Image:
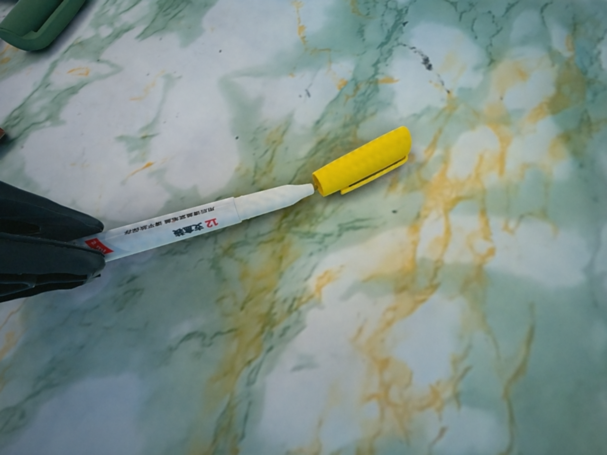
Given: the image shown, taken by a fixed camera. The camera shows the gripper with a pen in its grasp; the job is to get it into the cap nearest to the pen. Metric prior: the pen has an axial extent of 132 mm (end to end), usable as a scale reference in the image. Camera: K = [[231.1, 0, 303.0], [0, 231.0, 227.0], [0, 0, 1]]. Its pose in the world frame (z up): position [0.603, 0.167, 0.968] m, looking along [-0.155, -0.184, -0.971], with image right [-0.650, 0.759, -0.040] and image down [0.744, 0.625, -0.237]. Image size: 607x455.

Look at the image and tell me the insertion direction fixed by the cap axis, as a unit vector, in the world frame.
[-0.93, 0.37, 0.01]
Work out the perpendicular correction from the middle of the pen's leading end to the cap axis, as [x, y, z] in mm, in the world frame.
[-0.4, -1.0, -1.1]
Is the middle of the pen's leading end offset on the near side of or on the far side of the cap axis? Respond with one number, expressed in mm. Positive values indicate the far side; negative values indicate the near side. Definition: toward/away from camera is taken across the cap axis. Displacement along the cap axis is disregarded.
-1.4
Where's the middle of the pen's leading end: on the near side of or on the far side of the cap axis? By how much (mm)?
Near side, 1.4 mm
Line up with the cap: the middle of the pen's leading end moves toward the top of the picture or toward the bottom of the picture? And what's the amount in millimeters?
Up, 0.6 mm
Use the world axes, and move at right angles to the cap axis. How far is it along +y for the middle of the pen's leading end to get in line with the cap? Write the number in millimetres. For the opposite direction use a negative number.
-1.0
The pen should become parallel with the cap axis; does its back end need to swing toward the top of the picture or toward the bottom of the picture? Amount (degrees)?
Down, 11.0°
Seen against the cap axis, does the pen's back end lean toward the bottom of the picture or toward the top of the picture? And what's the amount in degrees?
Up, 11.0°
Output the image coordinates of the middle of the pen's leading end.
(318, 186)
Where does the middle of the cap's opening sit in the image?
(318, 185)
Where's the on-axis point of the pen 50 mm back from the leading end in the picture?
(191, 222)
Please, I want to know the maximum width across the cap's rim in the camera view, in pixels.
23 px
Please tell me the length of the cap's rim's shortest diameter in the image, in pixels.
5 px
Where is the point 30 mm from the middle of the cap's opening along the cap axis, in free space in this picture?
(251, 218)
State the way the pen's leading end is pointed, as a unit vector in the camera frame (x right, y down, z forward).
[0.95, -0.29, 0.15]
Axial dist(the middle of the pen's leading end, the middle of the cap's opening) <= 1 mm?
Yes
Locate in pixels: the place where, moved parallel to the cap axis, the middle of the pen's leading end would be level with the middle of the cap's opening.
(319, 186)
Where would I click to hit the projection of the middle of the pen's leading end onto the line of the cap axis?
(316, 185)
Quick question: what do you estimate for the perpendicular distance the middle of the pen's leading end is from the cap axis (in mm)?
1.6 mm
